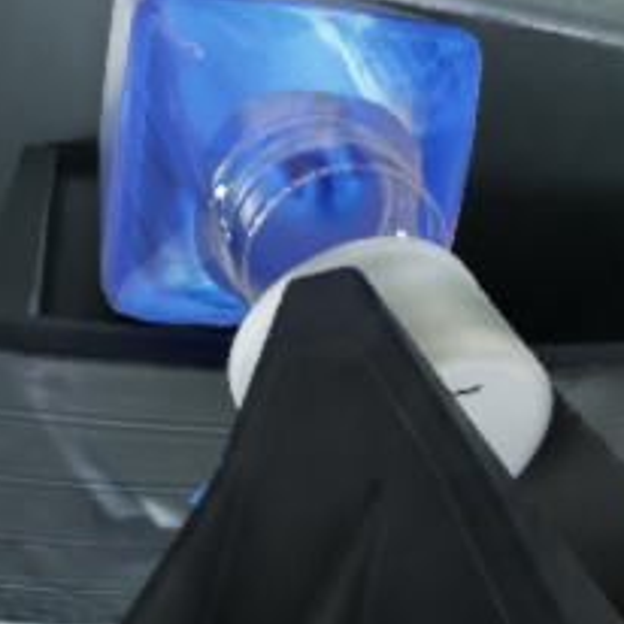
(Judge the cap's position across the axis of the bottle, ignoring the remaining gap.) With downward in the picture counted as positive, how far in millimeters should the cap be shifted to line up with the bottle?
-12 mm
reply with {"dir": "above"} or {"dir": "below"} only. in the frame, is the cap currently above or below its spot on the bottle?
{"dir": "below"}
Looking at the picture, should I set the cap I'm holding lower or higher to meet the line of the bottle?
higher
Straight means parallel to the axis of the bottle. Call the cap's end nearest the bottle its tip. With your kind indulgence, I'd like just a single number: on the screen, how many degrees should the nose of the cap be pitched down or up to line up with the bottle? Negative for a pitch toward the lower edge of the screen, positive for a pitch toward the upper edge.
-13.1°
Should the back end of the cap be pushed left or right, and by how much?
Left, 5.9°
